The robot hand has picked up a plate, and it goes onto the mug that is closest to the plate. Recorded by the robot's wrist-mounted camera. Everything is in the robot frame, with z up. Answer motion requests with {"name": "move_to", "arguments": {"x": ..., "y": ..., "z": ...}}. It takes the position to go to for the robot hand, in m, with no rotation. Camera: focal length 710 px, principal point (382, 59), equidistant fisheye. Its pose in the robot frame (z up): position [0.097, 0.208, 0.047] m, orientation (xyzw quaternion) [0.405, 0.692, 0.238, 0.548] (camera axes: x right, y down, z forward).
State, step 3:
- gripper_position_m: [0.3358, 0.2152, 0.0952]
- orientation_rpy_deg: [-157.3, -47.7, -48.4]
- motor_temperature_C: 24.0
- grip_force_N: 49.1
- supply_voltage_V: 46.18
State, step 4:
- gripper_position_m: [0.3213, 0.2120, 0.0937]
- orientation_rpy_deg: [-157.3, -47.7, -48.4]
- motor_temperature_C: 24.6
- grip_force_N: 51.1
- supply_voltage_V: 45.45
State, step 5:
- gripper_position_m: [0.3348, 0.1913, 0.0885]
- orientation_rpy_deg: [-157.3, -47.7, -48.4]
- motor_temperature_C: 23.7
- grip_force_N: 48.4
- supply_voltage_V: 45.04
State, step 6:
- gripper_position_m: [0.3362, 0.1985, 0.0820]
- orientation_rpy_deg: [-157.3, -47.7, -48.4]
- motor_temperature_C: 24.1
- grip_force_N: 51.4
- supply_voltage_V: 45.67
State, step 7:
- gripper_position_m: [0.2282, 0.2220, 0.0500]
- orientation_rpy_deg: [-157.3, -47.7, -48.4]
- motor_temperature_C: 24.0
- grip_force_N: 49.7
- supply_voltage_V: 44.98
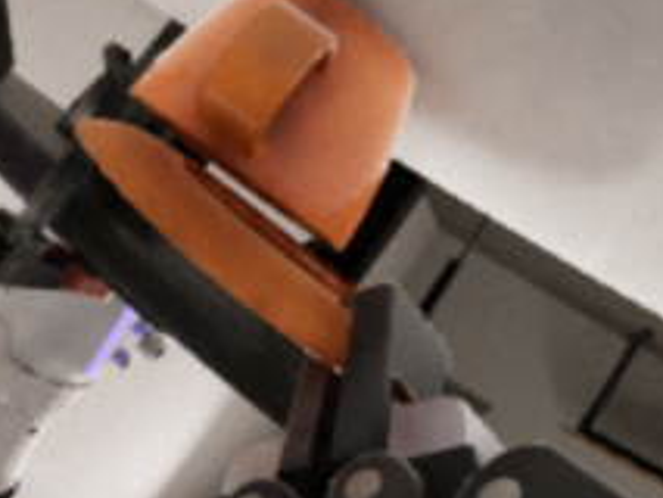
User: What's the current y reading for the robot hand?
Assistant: 0.2220 m
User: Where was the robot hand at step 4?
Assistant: [0.3213, 0.2120, 0.0937]
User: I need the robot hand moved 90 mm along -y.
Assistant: {"name": "move_to", "arguments": {"x": 0.2282, "y": 0.1320, "z": 0.0500}}
